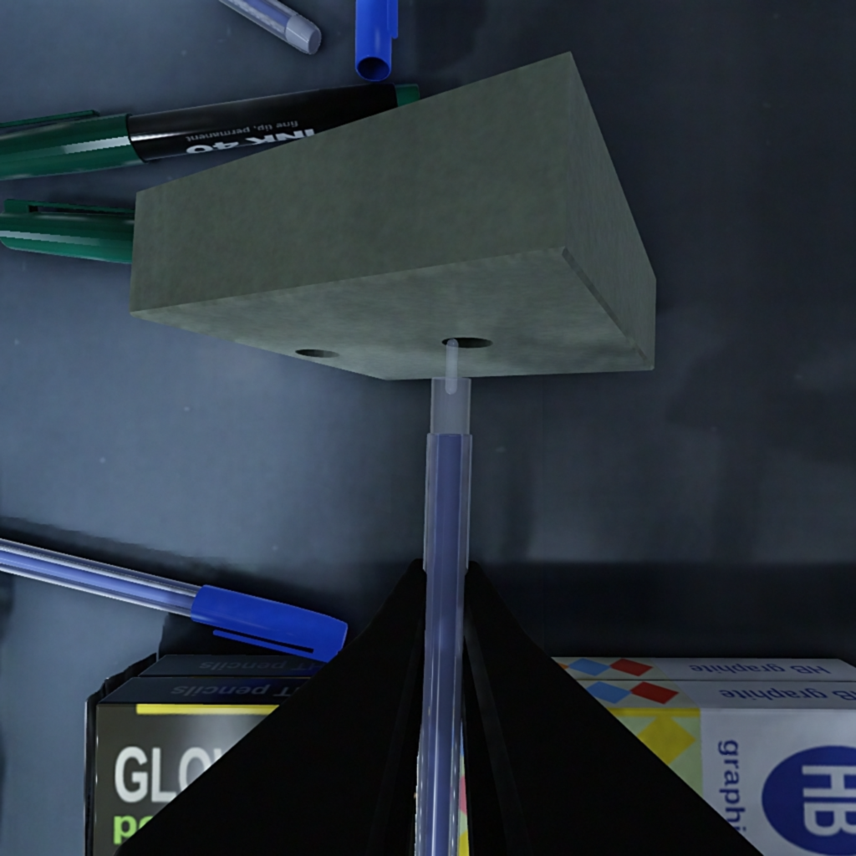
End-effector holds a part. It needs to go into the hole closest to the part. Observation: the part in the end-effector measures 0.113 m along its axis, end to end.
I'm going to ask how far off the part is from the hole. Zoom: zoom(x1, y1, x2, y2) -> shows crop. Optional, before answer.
zoom(330, 240, 550, 460)
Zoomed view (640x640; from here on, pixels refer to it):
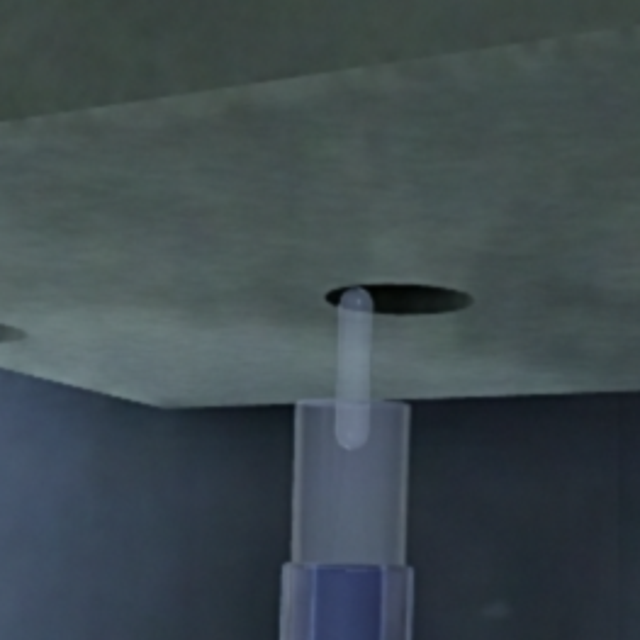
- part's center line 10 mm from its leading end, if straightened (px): x=351, y=437
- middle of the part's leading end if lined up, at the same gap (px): x=399, y=302
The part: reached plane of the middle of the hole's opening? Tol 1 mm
yes
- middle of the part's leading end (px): x=356, y=287
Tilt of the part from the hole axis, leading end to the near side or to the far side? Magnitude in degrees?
3° to the near side
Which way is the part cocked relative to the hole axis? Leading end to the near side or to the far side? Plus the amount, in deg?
3° to the near side
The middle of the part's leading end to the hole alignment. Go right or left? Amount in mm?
2.9 mm right
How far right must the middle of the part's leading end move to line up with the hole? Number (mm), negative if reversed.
2.9
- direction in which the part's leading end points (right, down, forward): [0.03, -1.00, -0.01]
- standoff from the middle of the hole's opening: 0.2 mm
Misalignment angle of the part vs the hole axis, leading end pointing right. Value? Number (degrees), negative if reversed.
0
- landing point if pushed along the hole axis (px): x=356, y=285
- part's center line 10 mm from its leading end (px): x=352, y=438
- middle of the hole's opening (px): x=399, y=300
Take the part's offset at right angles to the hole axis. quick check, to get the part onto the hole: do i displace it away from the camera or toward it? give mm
away from the camera, 4.4 mm
